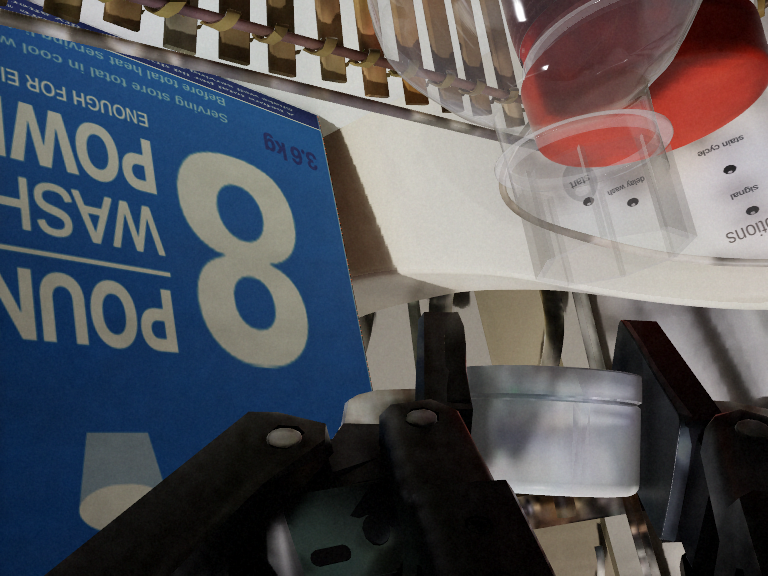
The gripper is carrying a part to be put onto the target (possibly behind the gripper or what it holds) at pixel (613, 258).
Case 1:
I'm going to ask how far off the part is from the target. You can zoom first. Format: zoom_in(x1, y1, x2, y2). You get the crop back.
zoom_in(260, 100, 720, 560)
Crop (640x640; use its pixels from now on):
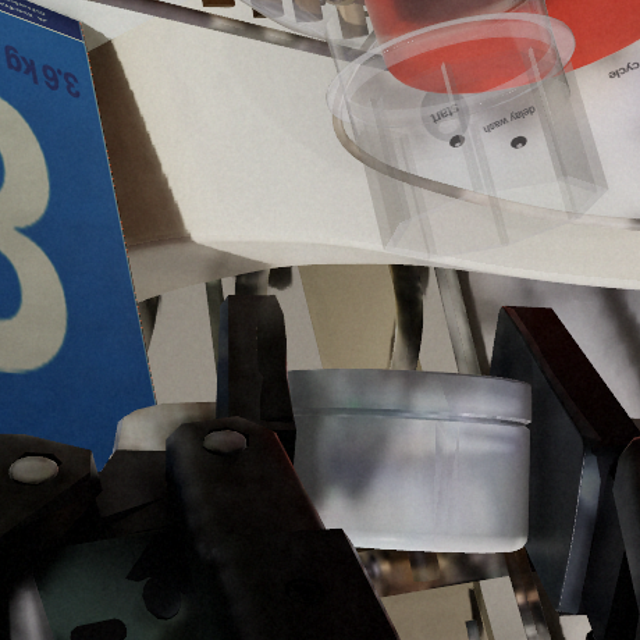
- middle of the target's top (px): (492, 221)
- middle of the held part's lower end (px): (399, 380)
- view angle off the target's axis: 74.4°
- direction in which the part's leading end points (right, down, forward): [0.05, -0.99, 0.16]
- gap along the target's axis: 15 mm
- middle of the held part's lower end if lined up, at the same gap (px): (524, 343)
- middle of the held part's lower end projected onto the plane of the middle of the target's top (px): (372, 263)
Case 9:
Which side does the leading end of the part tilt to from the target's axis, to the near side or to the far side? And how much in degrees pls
near side, 4.4°
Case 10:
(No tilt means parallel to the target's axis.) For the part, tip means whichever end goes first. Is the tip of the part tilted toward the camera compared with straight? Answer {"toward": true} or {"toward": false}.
{"toward": true}
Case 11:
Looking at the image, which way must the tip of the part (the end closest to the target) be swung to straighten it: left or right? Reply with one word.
left
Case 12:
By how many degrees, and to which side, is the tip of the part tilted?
14.5° to the right
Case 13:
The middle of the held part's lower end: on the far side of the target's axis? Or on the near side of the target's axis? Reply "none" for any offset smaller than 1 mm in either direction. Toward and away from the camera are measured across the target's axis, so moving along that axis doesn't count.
far side
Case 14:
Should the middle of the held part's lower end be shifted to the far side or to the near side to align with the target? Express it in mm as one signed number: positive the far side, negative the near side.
-6
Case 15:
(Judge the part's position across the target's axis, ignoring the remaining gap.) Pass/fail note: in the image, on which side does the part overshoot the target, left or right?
Left
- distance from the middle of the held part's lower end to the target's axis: 16 mm
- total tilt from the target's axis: 15.1°
